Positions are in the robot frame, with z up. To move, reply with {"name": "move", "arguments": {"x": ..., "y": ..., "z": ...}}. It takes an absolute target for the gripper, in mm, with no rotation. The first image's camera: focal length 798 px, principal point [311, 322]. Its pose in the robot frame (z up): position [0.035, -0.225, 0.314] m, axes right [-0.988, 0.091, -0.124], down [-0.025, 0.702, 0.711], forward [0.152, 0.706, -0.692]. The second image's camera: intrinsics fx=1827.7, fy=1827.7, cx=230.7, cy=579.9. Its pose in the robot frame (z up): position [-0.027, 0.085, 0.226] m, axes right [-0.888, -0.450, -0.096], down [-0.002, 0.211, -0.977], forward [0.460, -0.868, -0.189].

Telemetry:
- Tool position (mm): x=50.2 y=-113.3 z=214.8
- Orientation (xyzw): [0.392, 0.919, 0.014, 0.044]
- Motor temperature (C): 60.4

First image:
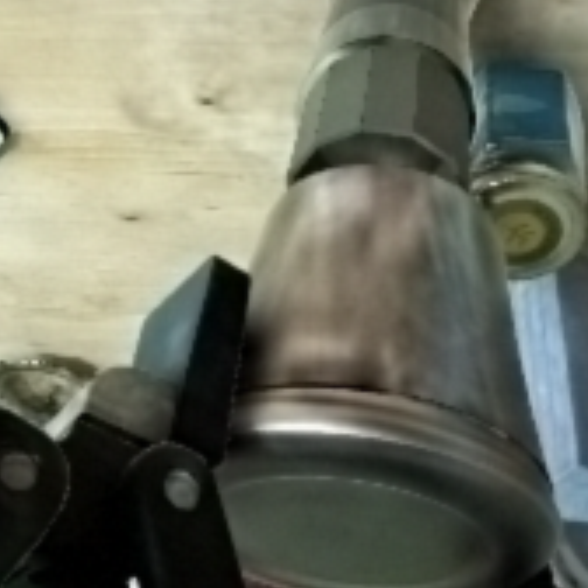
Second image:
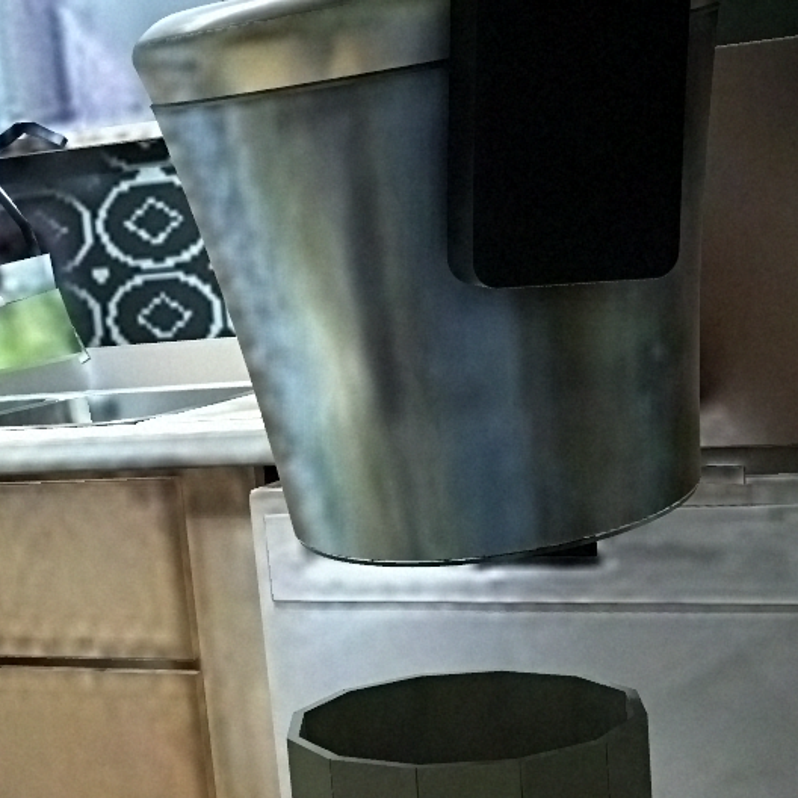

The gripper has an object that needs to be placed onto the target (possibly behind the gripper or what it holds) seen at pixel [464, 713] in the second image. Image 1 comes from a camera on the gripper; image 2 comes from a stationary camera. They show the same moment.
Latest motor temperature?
60.4 C
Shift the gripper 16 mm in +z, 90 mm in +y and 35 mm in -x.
{"name": "move", "arguments": {"x": 15.2, "y": -23.3, "z": 230.8}}
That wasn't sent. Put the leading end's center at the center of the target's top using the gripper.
{"name": "move", "arguments": {"x": 53.2, "y": -106.3, "z": 190.5}}
